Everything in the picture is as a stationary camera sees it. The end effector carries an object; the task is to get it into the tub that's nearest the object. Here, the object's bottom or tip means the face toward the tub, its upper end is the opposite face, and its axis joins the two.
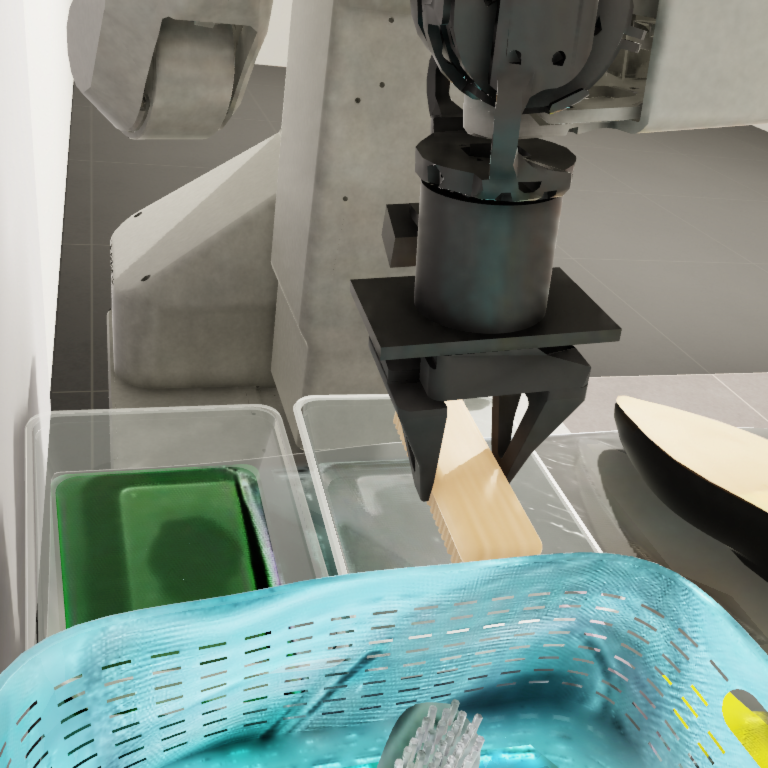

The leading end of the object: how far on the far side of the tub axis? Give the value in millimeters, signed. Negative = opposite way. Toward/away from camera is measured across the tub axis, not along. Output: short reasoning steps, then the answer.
Bottom at (453, 494), tub at (444, 489)
Gap along the axis ≈ 2.6 mm
Pushed straight in, it lands at (452, 498)
Its miss has a component of 6.1 px to the near side
Scale that way ≈ 1.17 px/mm
Offset = 6.1 / 1.17 = 5.2 mm
Answer: -5.2

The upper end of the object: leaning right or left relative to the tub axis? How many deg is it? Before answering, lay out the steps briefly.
Bottom at (453, 494)
20 mm back along its center line: (461, 463)
If it were straight, that would be at (460, 462)
The difference has a component of 0.9 px right
At about 2.02 px/mm, that's 0.9 / 2.02 = 0.4 mm
Its upper end leans asin(0.4 / 20) = 1° that way, so its bottom points left
Answer: Right, 1 degree

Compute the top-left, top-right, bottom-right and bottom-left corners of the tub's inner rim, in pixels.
(296, 395), (495, 395), (639, 613), (365, 638)

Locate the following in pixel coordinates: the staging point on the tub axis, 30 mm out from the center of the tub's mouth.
(455, 442)

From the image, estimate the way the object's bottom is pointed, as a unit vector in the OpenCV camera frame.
[-0.17, 0.85, 0.51]

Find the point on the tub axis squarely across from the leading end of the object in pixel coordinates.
(445, 485)
